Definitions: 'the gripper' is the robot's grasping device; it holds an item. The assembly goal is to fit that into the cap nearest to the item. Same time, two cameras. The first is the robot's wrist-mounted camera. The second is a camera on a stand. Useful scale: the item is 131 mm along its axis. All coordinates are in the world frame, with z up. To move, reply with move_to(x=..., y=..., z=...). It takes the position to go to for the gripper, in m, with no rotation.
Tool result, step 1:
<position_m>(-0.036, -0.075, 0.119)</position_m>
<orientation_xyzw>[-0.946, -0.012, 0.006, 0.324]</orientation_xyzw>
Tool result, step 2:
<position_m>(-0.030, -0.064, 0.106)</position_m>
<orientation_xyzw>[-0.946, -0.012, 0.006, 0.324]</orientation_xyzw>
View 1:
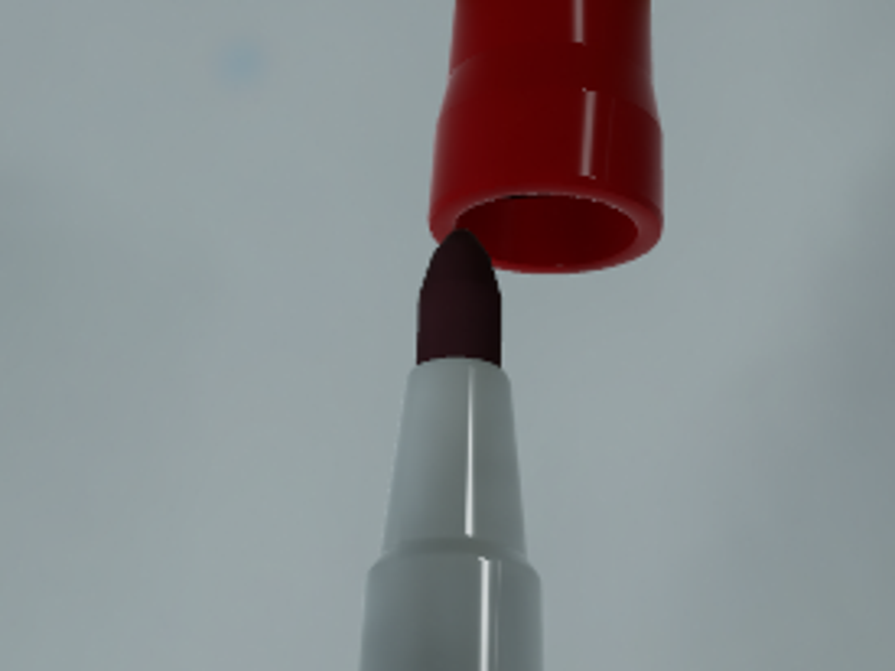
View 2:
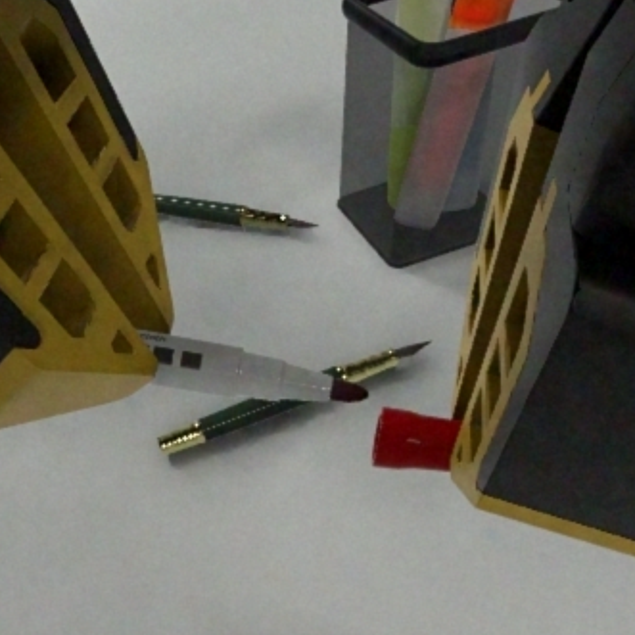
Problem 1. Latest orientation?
[-0.946, -0.012, 0.006, 0.324]

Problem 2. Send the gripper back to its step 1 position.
move_to(x=-0.036, y=-0.075, z=0.119)

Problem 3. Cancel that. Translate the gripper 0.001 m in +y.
move_to(x=-0.030, y=-0.063, z=0.106)
